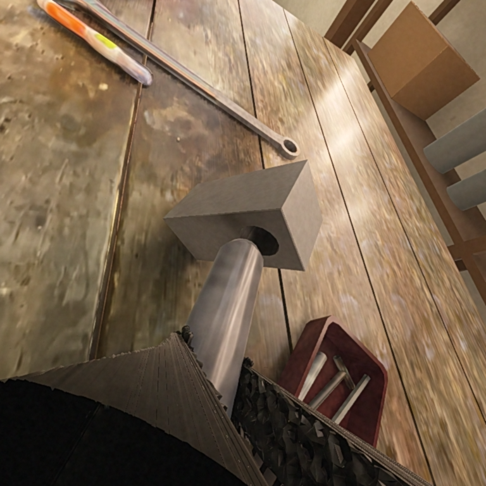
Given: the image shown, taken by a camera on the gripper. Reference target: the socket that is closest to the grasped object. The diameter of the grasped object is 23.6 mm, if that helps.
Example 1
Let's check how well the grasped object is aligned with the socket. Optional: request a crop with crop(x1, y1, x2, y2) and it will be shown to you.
crop(90, 110, 360, 380)
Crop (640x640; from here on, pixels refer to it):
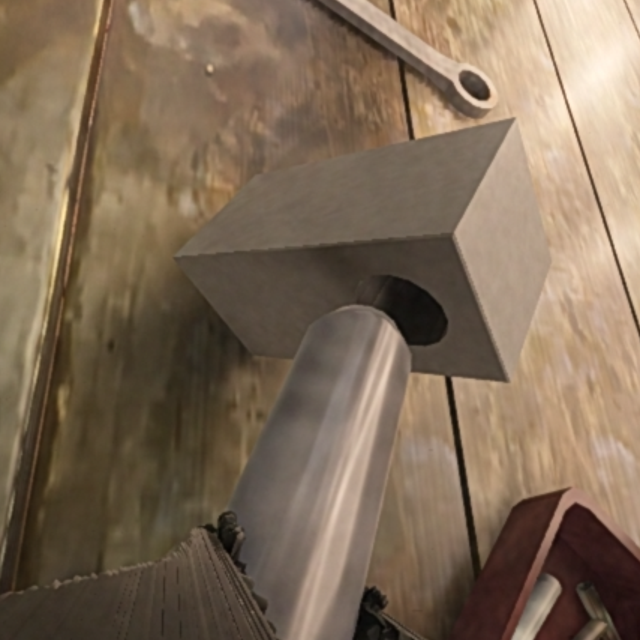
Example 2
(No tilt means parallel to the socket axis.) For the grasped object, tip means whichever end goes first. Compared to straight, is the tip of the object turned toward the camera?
No
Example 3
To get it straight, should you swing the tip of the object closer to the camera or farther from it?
closer
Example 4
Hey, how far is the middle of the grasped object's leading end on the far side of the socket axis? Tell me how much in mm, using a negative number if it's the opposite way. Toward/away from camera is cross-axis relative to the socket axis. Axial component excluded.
-5
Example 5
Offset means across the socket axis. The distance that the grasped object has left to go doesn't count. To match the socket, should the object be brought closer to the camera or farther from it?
Farther
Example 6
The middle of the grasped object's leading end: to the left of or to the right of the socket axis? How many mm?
left, 5 mm
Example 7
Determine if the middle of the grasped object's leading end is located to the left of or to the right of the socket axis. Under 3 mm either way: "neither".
left
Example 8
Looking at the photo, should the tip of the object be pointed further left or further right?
It should be pointed further right.
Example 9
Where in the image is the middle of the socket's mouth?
(400, 312)
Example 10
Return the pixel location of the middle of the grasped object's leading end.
(365, 329)
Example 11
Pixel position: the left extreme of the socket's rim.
(356, 287)
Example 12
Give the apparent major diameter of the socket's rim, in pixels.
101 px
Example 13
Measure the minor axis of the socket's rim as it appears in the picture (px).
59 px
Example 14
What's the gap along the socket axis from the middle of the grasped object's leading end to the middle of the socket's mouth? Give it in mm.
13 mm
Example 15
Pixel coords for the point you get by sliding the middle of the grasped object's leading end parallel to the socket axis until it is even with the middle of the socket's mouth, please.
(387, 291)
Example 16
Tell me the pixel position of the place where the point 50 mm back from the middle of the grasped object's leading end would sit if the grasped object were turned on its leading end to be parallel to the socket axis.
(237, 542)
